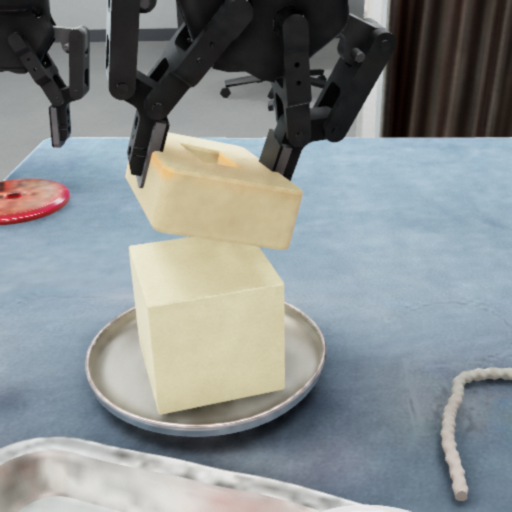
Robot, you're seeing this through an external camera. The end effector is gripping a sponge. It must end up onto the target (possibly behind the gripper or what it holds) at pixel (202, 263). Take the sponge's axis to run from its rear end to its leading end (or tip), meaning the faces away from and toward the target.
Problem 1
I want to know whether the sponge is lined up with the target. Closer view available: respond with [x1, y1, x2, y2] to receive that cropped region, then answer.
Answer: [50, 110, 300, 360]
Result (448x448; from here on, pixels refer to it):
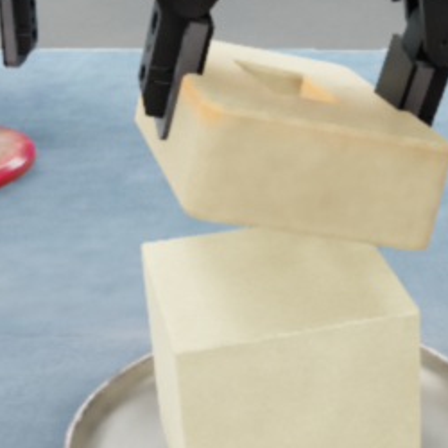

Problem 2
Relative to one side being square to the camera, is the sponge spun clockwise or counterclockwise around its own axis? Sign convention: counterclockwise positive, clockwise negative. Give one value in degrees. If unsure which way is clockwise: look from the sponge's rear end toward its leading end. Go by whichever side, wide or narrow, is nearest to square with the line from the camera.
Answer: +16

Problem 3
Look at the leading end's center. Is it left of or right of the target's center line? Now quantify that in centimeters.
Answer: 0.0 cm

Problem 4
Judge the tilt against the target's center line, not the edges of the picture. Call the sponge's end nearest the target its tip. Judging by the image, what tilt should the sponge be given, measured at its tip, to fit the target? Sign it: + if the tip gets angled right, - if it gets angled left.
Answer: 15°

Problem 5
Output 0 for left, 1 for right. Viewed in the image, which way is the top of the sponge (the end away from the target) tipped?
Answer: 1

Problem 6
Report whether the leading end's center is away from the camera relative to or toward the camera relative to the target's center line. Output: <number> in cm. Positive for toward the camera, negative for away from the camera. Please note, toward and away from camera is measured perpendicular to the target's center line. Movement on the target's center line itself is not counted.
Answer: -0.8

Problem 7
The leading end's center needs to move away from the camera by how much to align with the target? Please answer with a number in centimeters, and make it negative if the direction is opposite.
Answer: -0.8

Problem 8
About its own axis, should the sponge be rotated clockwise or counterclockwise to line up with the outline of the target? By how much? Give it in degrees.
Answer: 0°

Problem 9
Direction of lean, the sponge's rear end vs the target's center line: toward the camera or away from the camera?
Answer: away

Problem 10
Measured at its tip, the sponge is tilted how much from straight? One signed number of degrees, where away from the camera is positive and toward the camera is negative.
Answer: -9°

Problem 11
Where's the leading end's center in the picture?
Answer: (268, 181)

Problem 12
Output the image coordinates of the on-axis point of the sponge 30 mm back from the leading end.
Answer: (290, 82)

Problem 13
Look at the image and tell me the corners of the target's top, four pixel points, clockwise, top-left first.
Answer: (138, 241), (353, 211), (422, 310), (173, 351)

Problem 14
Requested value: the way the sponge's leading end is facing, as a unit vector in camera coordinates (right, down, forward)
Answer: [-0.23, 0.93, 0.28]

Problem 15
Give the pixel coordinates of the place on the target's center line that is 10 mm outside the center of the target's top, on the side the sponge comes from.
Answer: (270, 244)

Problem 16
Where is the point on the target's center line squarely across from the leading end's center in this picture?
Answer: (267, 192)

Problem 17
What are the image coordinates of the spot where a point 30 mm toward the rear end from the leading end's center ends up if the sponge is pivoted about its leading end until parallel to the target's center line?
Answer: (262, 84)

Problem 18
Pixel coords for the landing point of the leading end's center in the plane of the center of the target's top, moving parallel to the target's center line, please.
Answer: (273, 262)
